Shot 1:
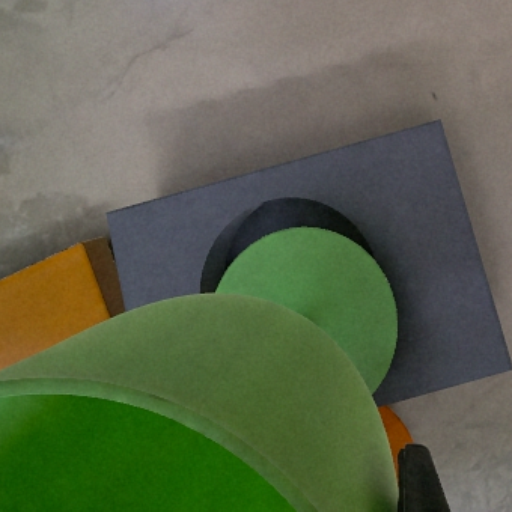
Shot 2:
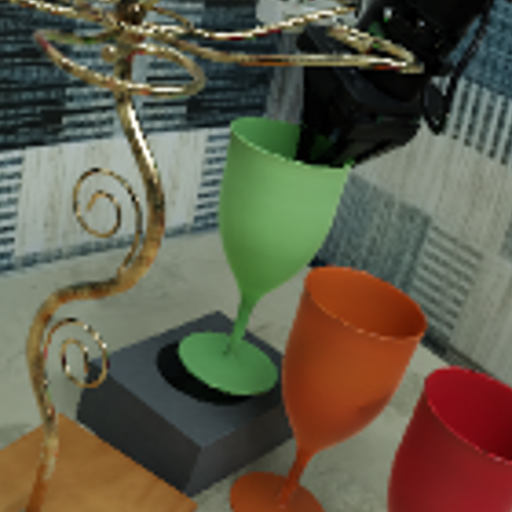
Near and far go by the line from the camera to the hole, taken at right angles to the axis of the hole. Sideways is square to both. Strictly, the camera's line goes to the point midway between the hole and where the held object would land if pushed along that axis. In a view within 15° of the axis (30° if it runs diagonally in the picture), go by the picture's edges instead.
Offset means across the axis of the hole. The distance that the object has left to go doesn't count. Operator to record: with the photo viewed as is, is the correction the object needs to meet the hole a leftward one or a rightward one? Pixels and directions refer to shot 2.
Leftward
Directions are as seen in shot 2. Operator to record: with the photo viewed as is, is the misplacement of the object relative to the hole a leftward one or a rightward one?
Rightward
